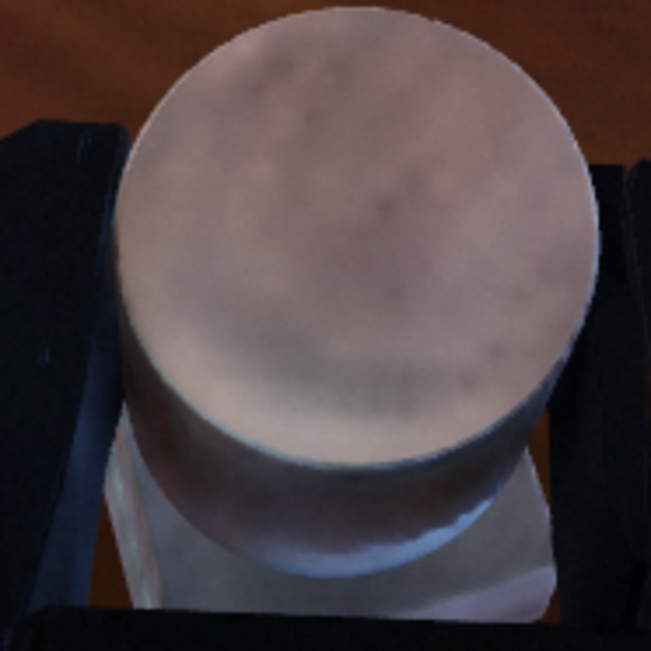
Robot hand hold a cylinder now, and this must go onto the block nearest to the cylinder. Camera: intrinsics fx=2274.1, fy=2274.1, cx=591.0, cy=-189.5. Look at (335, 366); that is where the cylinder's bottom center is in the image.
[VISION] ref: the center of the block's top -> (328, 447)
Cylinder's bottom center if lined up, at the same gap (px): (339, 340)
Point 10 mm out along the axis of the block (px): (333, 400)
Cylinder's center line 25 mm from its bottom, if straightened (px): (351, 213)
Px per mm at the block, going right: 12.4
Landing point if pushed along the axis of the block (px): (323, 471)
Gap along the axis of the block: 21.6 mm
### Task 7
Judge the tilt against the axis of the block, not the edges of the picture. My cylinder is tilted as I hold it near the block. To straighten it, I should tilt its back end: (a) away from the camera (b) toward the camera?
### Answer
a
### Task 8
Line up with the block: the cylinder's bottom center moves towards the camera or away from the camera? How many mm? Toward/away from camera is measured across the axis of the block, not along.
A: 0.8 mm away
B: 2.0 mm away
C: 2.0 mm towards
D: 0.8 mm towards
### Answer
B
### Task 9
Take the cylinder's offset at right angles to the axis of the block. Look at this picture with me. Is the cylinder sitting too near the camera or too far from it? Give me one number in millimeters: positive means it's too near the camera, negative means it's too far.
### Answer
+2.0 mm
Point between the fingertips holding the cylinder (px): (353, 201)
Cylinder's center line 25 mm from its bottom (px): (356, 248)
